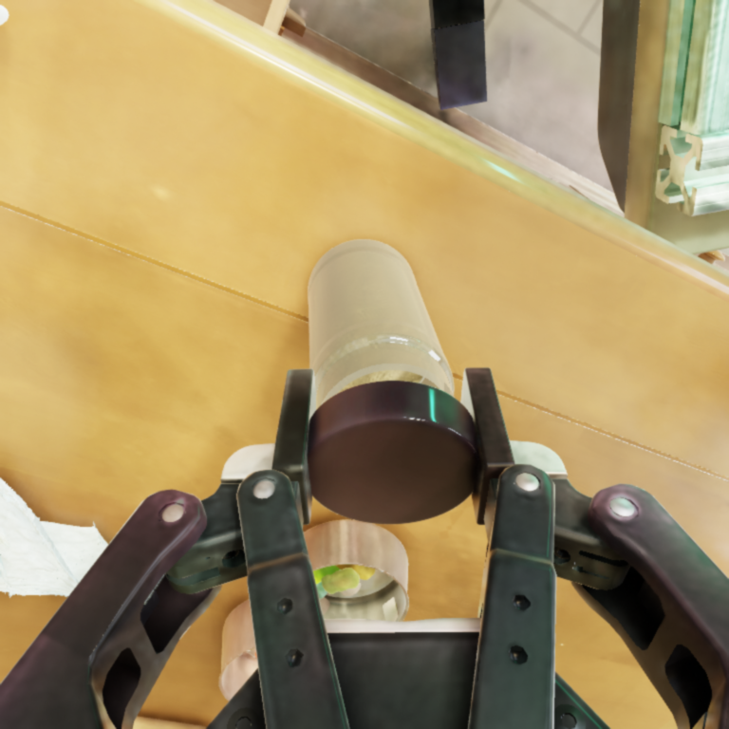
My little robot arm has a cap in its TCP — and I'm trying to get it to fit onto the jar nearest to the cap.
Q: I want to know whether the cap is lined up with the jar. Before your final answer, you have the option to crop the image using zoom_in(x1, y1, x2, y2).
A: zoom_in(230, 320, 490, 580)
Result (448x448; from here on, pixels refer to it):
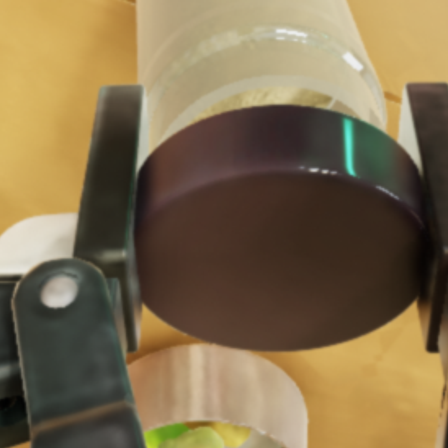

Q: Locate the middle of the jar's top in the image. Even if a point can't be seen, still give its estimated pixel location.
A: (272,178)

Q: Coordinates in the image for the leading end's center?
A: (277,205)

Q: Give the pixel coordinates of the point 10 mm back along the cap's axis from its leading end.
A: (279,260)

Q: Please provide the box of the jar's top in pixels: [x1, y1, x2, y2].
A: [151, 75, 392, 269]

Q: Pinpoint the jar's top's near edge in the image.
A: (252,76)

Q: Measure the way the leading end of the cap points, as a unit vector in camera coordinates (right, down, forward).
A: [0.00, -0.69, 0.72]

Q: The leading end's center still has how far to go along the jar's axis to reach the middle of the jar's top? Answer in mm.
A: 7 mm

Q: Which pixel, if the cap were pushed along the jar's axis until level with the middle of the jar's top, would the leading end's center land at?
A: (271,177)

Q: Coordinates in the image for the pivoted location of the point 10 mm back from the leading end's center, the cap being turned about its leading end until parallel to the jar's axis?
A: (285,250)

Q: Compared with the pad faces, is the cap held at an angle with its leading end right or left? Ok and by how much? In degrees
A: 0°

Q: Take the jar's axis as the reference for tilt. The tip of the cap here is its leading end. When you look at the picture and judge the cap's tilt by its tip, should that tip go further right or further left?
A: The tip should go further left.

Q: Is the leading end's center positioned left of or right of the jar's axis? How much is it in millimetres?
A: 0 mm

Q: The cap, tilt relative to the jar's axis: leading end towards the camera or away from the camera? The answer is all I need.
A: Towards

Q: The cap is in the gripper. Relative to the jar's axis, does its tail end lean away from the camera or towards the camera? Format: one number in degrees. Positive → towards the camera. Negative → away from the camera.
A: -10
